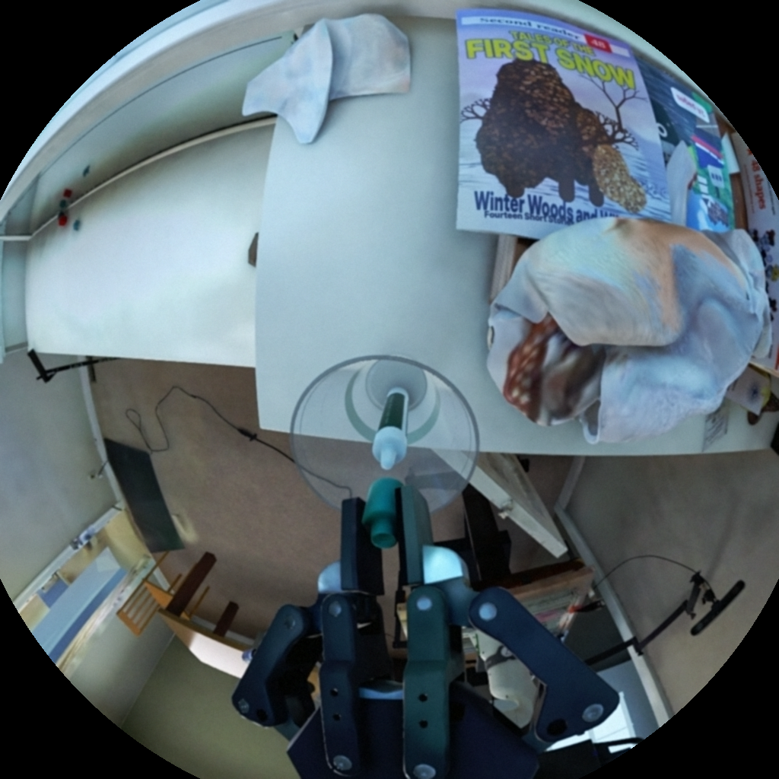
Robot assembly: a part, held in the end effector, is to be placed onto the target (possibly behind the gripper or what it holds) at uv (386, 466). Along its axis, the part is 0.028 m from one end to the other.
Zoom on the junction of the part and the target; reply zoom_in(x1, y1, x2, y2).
zoom_in(320, 420, 430, 530)
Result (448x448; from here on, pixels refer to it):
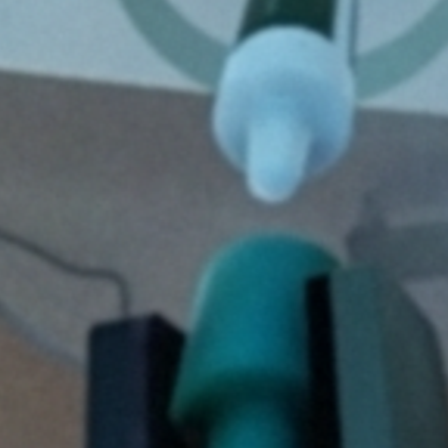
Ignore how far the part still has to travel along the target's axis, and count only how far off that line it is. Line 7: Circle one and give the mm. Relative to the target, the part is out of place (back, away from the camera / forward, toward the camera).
Back, away from the camera, 2 mm
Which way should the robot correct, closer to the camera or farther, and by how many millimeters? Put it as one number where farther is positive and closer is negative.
-2 mm
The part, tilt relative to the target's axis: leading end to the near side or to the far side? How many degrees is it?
4° to the near side
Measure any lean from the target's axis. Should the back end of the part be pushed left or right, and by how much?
Left, 2°
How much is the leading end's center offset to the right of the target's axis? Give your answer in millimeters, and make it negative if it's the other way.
3
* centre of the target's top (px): (271, 187)
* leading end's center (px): (280, 295)
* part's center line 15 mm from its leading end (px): (270, 394)
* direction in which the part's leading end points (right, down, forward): [0.06, -0.37, 0.93]
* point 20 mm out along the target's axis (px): (254, 286)
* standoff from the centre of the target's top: 18 mm
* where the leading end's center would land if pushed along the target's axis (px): (292, 207)
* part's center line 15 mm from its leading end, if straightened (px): (267, 386)
